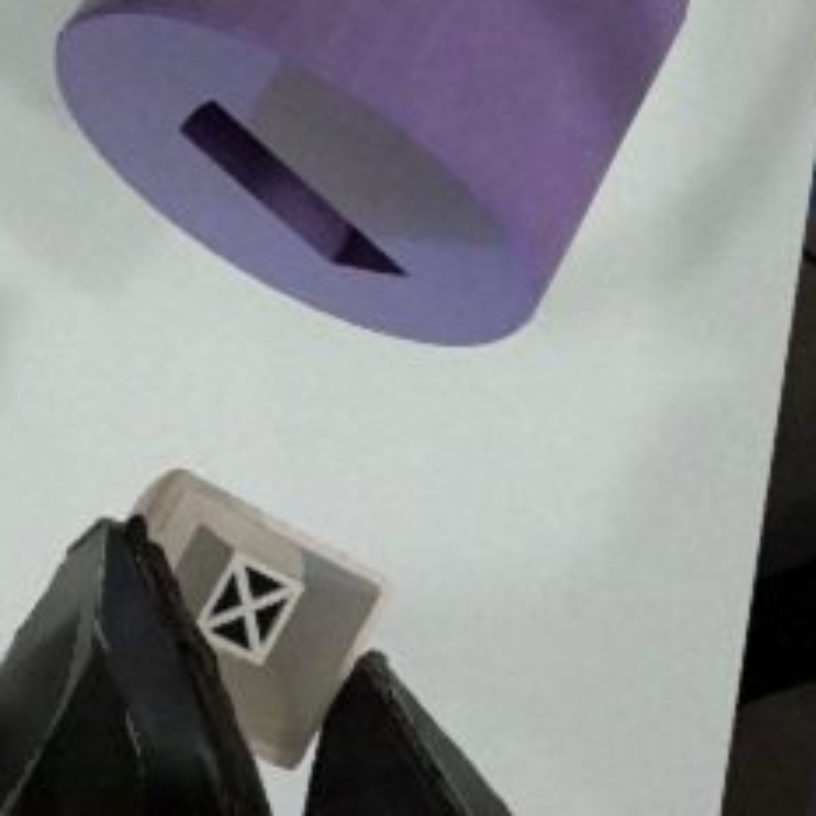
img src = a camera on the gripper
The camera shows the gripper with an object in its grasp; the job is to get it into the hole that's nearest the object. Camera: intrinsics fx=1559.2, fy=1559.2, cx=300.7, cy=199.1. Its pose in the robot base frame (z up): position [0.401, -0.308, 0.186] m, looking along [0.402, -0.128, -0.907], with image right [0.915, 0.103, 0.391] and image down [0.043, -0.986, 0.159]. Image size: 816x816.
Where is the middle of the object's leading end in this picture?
(271, 513)
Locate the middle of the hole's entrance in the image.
(284, 194)
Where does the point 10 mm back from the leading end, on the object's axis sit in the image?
(212, 621)
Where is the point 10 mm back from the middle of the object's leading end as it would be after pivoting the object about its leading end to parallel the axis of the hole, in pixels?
(211, 620)
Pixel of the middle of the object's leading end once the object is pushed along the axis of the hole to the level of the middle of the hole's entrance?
(396, 287)
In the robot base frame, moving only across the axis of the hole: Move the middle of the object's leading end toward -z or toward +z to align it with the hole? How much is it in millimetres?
-z, 0.9 mm
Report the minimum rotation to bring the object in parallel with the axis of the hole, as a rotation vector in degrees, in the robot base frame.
[-11, 5, -7]
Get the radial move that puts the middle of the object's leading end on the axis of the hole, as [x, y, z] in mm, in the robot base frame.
[-11.4, 7.8, -0.9]
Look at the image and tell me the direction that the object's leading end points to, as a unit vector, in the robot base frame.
[0.46, 0.88, -0.08]
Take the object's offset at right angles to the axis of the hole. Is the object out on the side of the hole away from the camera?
Yes
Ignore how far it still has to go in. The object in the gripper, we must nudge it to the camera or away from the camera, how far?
To the camera, 5.6 mm.
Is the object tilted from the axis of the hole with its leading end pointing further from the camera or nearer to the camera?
Nearer
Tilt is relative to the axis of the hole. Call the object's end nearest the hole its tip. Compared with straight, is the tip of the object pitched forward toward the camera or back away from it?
The tip is pitched forward toward the camera.
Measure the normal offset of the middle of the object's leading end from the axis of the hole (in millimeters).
13.8 mm
